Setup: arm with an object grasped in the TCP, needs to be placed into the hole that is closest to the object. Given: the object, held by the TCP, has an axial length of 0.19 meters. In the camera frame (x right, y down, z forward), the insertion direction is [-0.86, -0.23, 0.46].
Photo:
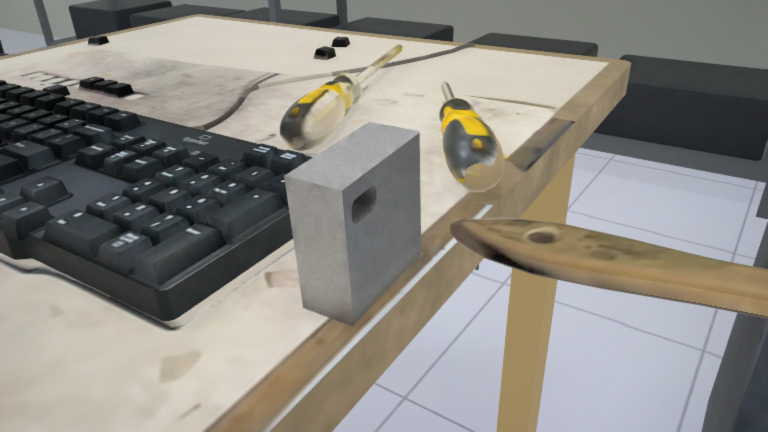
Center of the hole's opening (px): (364, 204)
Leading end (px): (452, 228)
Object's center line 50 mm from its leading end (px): (600, 256)
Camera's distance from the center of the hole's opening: 21.3 cm
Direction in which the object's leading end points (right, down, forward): [-0.76, -0.14, 0.63]
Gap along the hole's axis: 0.0347 m
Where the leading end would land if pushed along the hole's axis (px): (364, 205)
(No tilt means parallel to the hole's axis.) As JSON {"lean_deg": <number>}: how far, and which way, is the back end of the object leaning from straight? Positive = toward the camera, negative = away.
{"lean_deg": 12}
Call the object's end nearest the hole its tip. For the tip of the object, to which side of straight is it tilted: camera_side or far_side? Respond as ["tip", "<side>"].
["tip", "far_side"]
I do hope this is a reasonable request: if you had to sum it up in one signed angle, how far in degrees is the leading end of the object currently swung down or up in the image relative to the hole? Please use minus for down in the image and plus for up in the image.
-3°
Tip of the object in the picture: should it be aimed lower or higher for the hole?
higher
